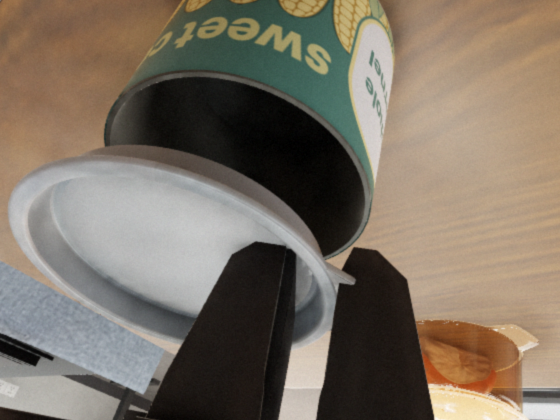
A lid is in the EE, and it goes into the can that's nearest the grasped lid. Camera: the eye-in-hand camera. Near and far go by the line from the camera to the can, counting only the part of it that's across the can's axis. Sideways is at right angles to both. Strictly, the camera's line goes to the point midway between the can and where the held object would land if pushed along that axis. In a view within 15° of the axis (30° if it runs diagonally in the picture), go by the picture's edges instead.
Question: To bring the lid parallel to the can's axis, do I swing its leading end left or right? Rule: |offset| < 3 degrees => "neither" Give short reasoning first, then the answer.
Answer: Leading end at (190, 252)
10 mm back along its center line: (175, 291)
If it were straight, that would be at (174, 292)
The difference has a component of 0.5 px right
At about 5.0 px/mm, that's 0.5 / 5.0 = 0.1 mm
Its tail end leans asin(0.1 / 10) = 1° that way, so its leading end points left
Answer: neither

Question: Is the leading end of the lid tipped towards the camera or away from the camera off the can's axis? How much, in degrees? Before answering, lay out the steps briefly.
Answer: Leading end at (190, 252)
10 mm back along its center line: (175, 291)
If it were straight, that would be at (174, 292)
The difference has a component of 1.0 px towards the camera
At about 1.92 px/mm, that's 1.0 / 1.92 = 0.5 mm
Its tail end leans asin(0.5 / 10) = 3° that way, so its leading end points away from the camera
Answer: 3 degrees away

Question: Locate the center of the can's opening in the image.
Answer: (237, 191)

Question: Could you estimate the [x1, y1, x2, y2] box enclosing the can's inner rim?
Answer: [111, 77, 364, 262]

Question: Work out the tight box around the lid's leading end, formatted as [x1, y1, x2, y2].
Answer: [50, 143, 325, 319]

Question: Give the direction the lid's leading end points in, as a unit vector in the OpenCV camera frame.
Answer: [0.19, -0.81, 0.56]

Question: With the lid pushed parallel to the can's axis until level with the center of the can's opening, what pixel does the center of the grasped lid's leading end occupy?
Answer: (219, 184)
